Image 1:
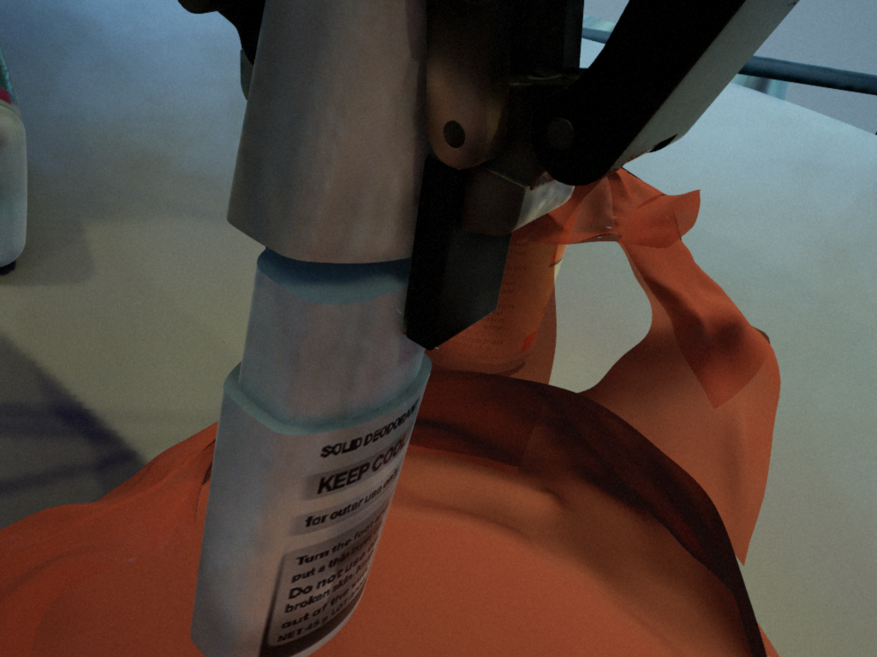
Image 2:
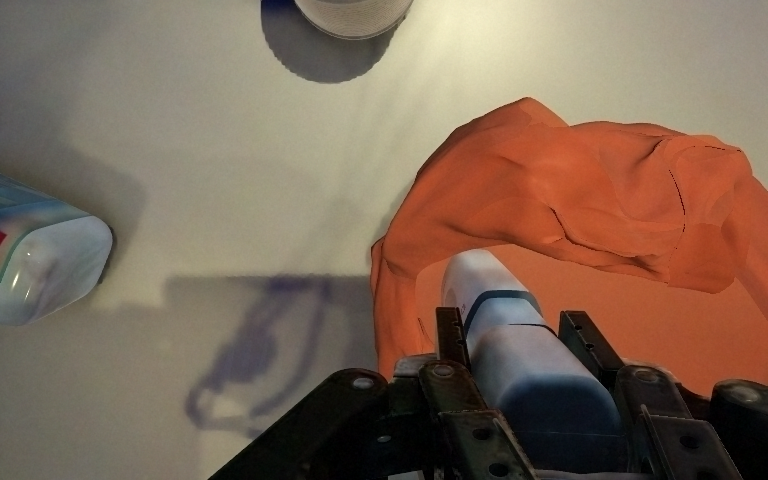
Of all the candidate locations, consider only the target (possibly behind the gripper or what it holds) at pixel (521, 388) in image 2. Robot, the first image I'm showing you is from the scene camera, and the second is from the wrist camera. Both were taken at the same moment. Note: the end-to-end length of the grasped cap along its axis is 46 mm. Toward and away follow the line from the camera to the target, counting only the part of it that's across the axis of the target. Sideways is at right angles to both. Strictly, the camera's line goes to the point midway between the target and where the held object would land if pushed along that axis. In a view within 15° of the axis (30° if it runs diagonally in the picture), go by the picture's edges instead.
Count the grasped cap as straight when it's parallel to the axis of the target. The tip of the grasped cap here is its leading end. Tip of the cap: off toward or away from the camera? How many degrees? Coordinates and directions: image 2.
Away, 6°

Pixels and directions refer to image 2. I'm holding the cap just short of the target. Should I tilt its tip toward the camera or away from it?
Toward the camera.

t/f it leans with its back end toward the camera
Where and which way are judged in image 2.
true

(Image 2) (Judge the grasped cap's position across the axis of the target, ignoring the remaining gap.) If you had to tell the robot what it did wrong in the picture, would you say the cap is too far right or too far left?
I'd say it's too far left.

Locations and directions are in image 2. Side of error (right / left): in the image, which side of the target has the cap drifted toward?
Left
